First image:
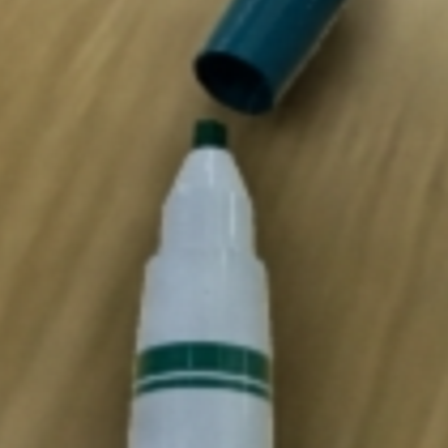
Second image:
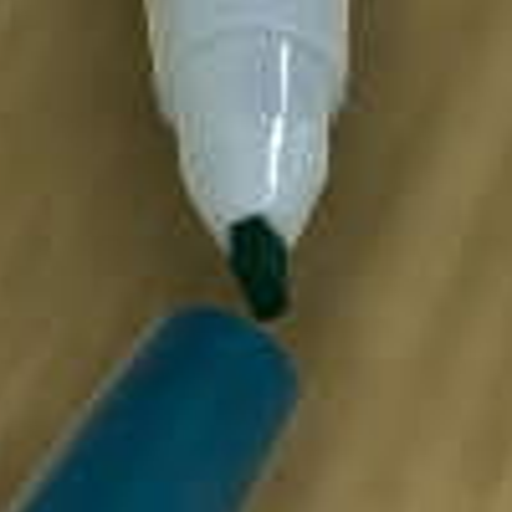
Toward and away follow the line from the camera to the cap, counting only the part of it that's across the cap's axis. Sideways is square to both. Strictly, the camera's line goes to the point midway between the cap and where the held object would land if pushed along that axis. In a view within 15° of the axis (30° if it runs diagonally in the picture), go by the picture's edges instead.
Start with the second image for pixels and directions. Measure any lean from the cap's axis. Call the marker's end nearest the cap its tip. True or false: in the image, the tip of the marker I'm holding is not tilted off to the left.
True
